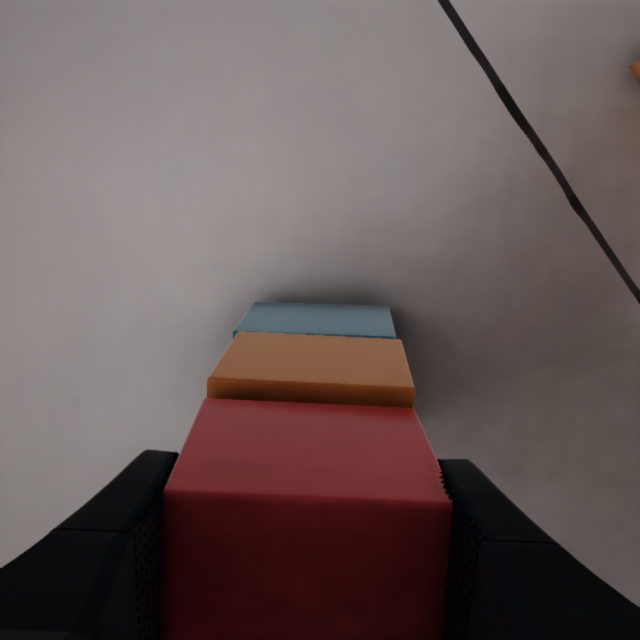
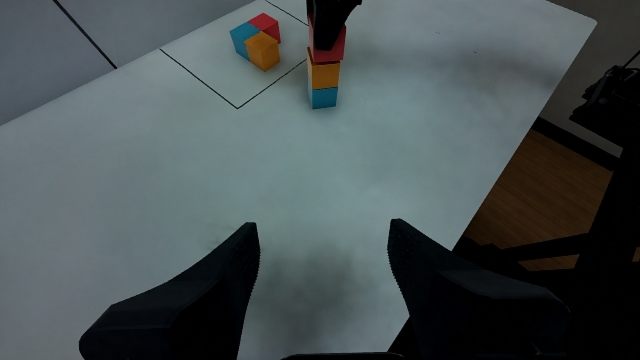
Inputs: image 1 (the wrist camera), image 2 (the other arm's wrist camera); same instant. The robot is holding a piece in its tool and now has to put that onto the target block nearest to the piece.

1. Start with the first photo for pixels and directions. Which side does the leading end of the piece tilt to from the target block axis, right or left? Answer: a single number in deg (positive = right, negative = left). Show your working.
Leading end at (304, 501)
30 mm back along its center line: (303, 590)
If it were straight, that would be at (291, 589)
The difference has a component of 12.6 px right
At about 6.55 px/mm, that's 12.6 / 6.55 = 1.9 mm
Its tail end leans asin(1.9 / 30) = 4° that way, so its leading end points left
=> -4
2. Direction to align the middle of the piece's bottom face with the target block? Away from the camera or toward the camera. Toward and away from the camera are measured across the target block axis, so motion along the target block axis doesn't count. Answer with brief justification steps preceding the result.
The first photo: leading end at (304, 501), target block at (305, 480)
The second photo: leading end at (325, 52), target block at (323, 54)
Let g be the gap along the axis, d the offset away from the first photo's camera, and s the offset to the right in the first photo
s ≈ 0.2 mm
In the first photo it looks 4.0 mm out along the axis: 0.42 g + 0.91 d = 4.0
In the second photo it looks 2.6 mm out along the axis: 0.82 g + 0.07 d + 0.57 s = 2.6
Solving: g = 2.8 mm, d = 3.1 mm
=> Toward
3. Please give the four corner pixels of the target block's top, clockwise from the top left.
(204, 376), (416, 387), (402, 579), (202, 566)
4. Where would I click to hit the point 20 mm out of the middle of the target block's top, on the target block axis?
(298, 530)
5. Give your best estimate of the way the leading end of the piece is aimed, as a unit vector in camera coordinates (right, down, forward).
[-0.02, -0.21, 0.98]
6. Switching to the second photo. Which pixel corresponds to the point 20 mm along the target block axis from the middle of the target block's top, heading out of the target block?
(324, 40)
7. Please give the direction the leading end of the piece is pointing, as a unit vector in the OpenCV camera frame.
[-0.01, 0.49, 0.87]
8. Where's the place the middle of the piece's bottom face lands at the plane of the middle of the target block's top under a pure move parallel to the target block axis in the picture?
(325, 54)
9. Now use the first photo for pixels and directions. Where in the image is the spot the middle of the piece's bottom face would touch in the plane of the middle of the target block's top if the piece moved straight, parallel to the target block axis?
(305, 494)
